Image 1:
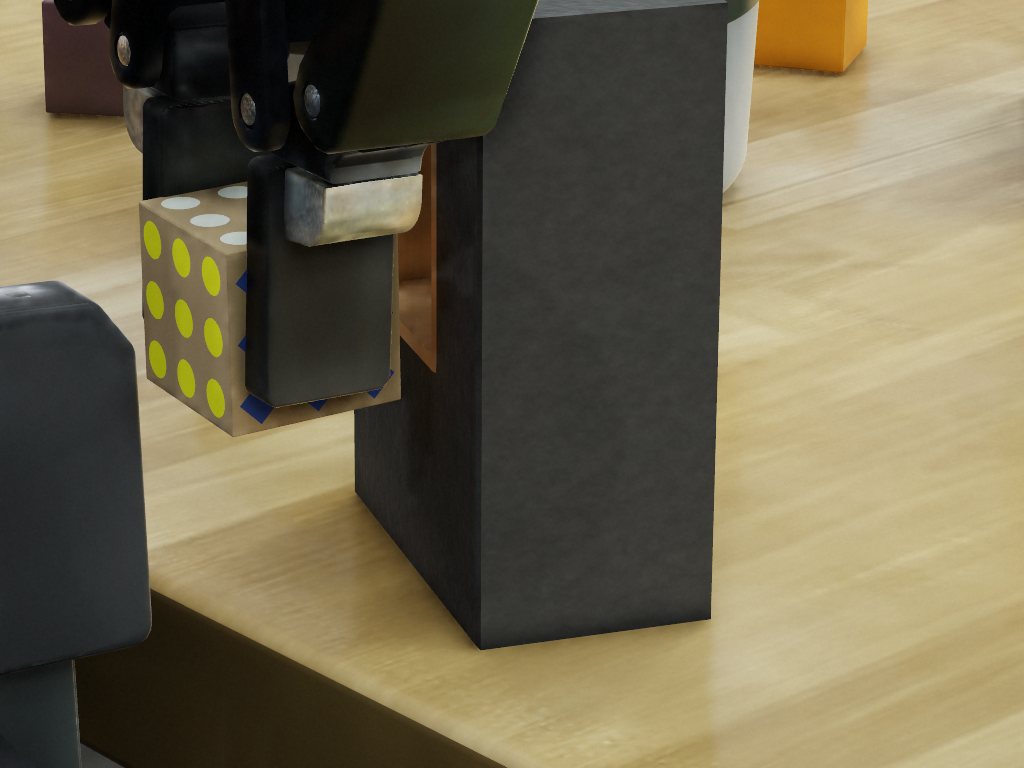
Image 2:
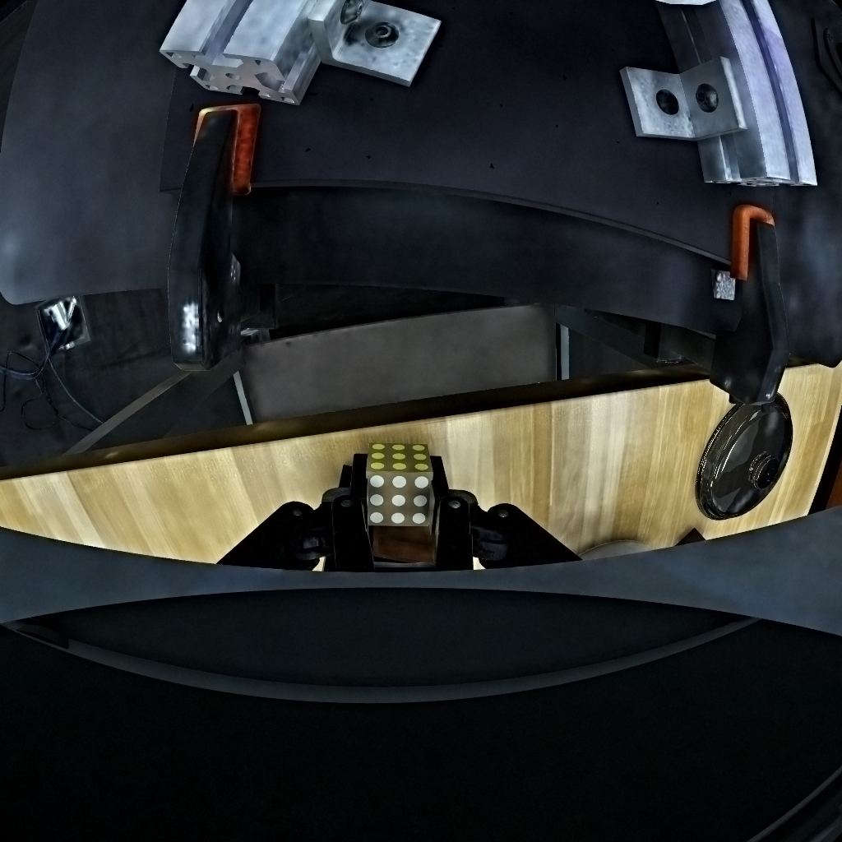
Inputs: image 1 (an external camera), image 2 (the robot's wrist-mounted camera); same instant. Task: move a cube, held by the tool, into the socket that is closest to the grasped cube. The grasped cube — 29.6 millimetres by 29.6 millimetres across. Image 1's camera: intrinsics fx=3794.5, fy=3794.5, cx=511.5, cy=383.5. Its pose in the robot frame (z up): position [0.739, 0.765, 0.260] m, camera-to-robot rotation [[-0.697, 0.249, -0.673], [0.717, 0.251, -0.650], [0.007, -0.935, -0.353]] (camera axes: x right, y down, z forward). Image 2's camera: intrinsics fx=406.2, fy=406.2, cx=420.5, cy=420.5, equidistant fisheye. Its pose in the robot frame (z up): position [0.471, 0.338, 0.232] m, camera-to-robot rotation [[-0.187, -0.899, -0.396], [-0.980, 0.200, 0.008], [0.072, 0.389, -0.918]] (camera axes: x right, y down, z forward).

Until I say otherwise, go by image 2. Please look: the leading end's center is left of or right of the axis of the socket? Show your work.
Leading end at [396, 509], socket at [412, 536]
Gap along the axis ≈ 10.5 mm
Pushed straight in, it lands at [391, 525]
Its miss has a component of 23.1 px left
Scale that way ≈ 1.98 px/mm
Offset = 23.1 / 1.98 = 11.7 mm
Answer: Left

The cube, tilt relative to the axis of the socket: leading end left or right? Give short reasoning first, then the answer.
Leading end at [396, 509]
20 mm back along its center line: [398, 474]
If it were straight, that would be at [407, 475]
The difference has a component of 9.3 px left
At about 2.11 px/mm, that's 9.3 / 2.11 = 4.4 mm
Its tail end leans asin(4.4 / 20) = 13° that way, so its leading end points right
Answer: Right

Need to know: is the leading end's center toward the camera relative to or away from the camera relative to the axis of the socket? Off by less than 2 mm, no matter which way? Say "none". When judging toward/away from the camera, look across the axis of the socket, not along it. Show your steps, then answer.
Image 2: leading end at [396, 509], socket at [412, 536]
Image 1: leading end at [354, 283], socket at [398, 216]
Let g be the gap along the axis, d the offset away from image 2's camera, and s the offset to the right in image 2
s ≈ -11.7 mm
In image 2 it looks 10.5 mm out along the axis: 0.8 g + 0.6 d + 0.02 s = 10.5
In image 1 it looks 9.6 mm across the axis (down is positive): 0.85 d - 0.53 s = 9.6
Solving: g = 10.4 mm, d = 4.0 mm
Answer: Away

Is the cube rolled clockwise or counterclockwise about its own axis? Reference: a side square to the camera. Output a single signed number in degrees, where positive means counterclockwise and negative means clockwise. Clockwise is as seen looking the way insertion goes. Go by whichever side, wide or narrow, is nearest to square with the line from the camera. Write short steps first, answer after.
Across its leading end, its midline runs from [367, 508] to [426, 509]
Square to the camera, that would run from [367, 507] to [426, 510]
So it's rolled about 2° counterclockwise
Answer: 2

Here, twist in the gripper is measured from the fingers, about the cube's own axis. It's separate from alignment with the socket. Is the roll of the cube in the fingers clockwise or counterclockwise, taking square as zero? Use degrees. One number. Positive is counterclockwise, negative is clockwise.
0
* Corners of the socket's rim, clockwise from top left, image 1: [366, 82], [431, 142], [431, 354], [367, 285]
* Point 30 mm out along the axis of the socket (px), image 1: [214, 234]
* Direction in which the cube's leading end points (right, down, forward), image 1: [0.85, -0.20, 0.49]
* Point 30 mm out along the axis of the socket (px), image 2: [429, 488]
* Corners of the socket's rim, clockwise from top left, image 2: [379, 510], [440, 522], [448, 565], [378, 553]
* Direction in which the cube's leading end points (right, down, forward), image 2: [-0.06, 0.93, 0.37]
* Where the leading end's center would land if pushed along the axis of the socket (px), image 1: [418, 276]

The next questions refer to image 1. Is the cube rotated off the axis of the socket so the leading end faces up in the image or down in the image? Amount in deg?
Up, 5°

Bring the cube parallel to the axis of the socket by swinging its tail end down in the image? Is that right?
No
